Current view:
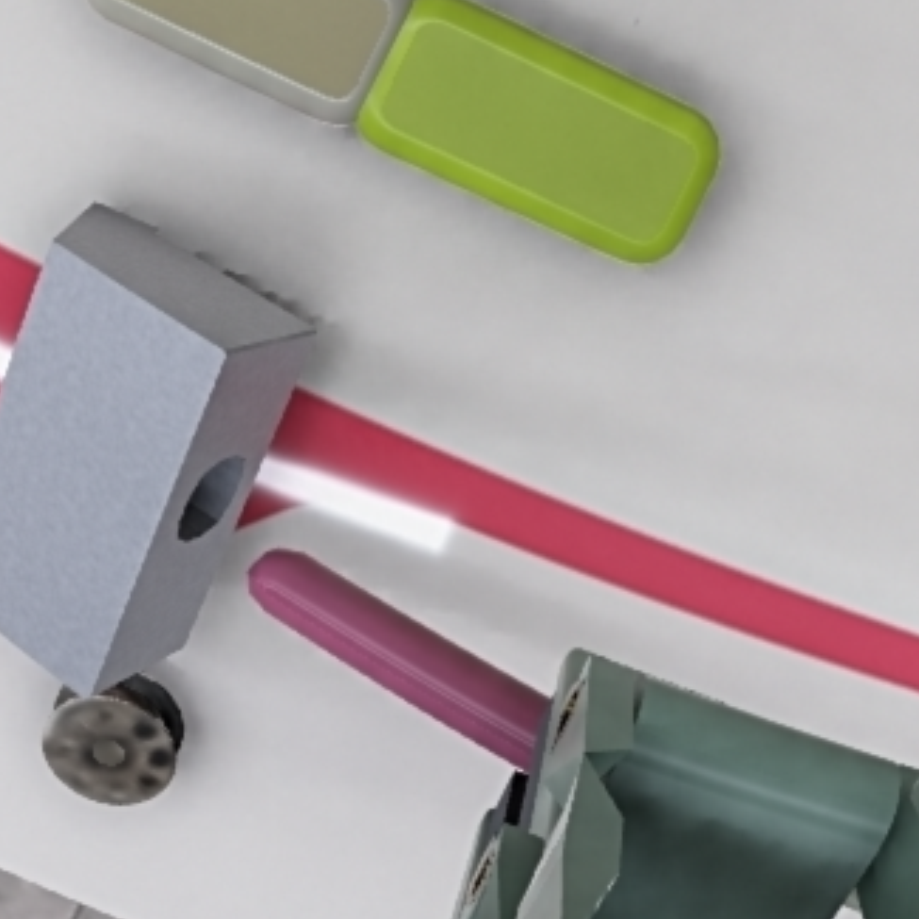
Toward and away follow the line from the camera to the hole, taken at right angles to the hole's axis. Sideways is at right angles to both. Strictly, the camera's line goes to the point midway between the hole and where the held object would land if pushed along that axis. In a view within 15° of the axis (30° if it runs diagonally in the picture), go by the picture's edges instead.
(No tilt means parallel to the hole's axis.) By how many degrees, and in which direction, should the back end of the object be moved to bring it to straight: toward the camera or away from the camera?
7°, away from the camera
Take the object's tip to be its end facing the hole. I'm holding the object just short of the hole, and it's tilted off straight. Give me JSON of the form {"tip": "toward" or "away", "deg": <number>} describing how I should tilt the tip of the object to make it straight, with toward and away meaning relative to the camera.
{"tip": "toward", "deg": 7}
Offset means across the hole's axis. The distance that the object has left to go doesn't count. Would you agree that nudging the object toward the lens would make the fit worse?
Yes
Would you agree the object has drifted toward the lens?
Yes
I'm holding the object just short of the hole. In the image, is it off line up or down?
down
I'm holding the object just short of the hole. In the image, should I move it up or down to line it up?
up
